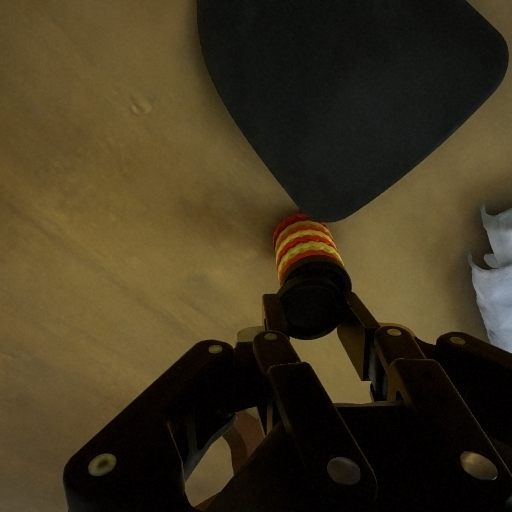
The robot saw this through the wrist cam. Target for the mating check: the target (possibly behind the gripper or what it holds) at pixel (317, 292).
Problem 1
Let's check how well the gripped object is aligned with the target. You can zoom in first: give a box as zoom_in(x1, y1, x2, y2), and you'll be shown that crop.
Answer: zoom_in(240, 220, 390, 370)
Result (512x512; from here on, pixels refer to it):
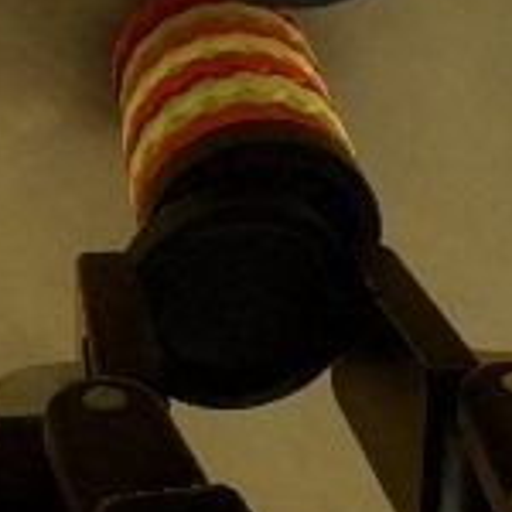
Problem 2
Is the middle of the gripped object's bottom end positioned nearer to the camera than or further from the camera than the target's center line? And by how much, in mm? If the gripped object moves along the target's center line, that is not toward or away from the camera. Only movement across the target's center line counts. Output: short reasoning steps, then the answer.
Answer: Leading end at (230, 286), target at (262, 246)
Gap along the axis ≈ 2.2 mm
Pushed straight on, it lands at (227, 277)
Its miss has a component of 20.0 px further from the camera
Scale that way ≈ 6.08 px/mm
Offset = 20.0 / 6.08 = 3.3 mm
Final answer: further, 3.3 mm
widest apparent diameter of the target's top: 245 px
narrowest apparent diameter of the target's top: 196 px
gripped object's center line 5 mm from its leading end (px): (237, 307)
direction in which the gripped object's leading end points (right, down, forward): [-0.06, -0.42, 0.90]
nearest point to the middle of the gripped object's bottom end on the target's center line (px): (265, 256)
